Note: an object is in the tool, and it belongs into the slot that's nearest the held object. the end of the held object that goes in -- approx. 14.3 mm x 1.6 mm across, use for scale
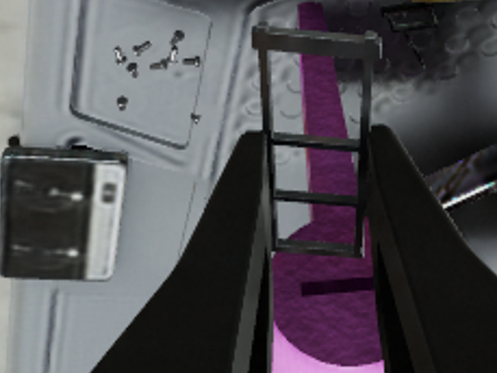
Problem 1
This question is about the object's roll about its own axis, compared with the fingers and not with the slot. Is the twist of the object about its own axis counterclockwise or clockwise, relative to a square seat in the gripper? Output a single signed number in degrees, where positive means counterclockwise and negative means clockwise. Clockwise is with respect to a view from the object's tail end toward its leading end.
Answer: -11
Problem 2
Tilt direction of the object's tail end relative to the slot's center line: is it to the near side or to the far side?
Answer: far side
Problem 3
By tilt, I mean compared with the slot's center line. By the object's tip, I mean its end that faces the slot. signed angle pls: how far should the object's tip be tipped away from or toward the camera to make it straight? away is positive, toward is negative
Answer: +5°
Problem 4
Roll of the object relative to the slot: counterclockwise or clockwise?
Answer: clockwise
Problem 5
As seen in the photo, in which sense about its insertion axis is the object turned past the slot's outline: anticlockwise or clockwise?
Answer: clockwise
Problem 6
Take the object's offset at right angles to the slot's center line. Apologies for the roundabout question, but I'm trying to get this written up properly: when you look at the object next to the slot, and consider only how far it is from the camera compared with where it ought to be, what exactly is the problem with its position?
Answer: It's too close to the camera
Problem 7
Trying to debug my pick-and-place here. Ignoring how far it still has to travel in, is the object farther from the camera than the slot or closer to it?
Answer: Closer
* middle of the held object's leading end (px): (315, 254)
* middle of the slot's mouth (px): (348, 285)
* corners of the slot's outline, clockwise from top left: (300, 282), (393, 274), (396, 288), (301, 296)
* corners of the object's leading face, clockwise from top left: (269, 243), (364, 255), (362, 264), (267, 252)
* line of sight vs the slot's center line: 32 degrees
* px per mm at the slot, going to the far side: 5.8
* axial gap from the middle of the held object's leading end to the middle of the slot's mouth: 1.36 cm
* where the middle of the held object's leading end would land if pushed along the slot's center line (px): (317, 306)
